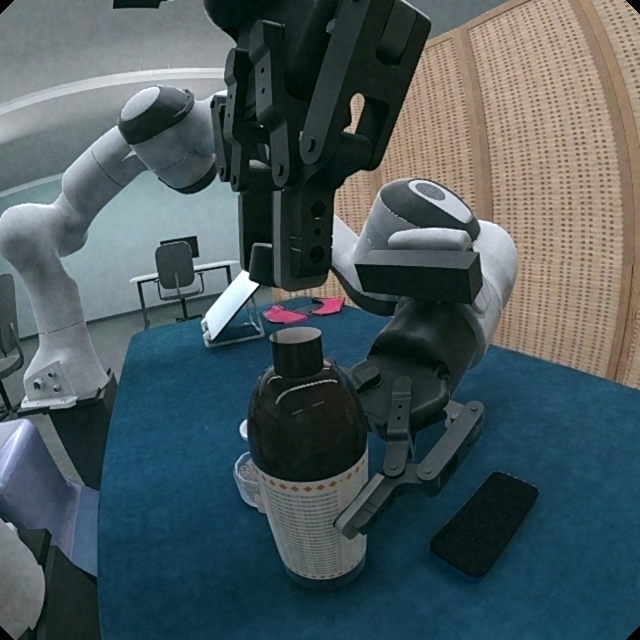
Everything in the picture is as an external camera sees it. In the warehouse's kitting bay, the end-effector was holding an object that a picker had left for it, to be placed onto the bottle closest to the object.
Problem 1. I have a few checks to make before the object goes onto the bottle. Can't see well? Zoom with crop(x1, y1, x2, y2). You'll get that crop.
crop(220, 260, 330, 370)
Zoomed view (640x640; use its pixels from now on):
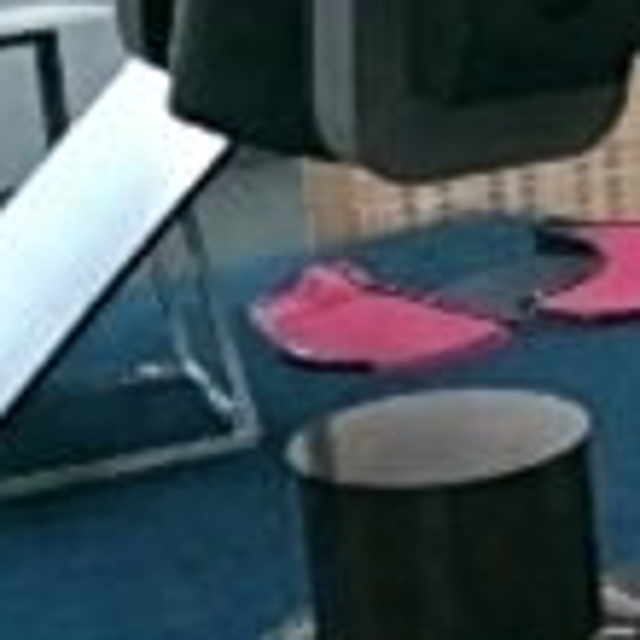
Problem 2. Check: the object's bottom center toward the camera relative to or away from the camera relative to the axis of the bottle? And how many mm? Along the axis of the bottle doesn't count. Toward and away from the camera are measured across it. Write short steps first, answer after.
Bottom at [346, 131], bottle at [438, 432]
Gap along the axis ≈ 24.7 mm
Pushed straight on, it lands at [383, 440]
Its miss has a component of 1.3 px toward the camera
Scale that way ≈ 3.83 px/mm
Offset = 1.3 / 3.83 = 0.3 mm
Answer: 0.3 mm toward
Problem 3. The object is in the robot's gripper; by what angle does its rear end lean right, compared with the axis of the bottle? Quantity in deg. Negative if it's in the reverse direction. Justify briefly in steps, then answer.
Bottom at [346, 131]
10 mm back along its center line: [366, 1]
If it were straight, that would be at [332, 0]
The difference has a component of 33.7 px right
At about 13.33 px/mm, that's 33.7 / 13.33 = 2.5 mm
Its rear end leans asin(2.5 / 10) = 14° that way, so its bottom points left
Answer: 14
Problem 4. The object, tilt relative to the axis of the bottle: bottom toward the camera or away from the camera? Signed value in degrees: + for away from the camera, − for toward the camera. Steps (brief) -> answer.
If it were straight, the object would be seen about 82° from end-on
It's seen about 80° from end-on
Its rear end leans 82 - 80 = 2° toward the camera, so its bottom points away from the camera
Answer: 2
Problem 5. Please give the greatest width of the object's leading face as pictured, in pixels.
368
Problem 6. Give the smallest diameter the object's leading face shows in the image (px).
64
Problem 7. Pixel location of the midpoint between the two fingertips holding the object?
[351, 17]
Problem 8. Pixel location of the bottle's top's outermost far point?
[430, 390]
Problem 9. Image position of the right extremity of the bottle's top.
[588, 414]
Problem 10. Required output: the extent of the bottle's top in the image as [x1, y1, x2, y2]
[288, 387, 588, 485]
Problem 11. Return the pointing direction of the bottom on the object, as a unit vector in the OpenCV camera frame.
[-0.17, 0.95, 0.27]
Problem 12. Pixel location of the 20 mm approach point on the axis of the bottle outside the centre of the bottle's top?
[410, 185]
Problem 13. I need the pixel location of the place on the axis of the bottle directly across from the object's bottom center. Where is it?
[403, 124]
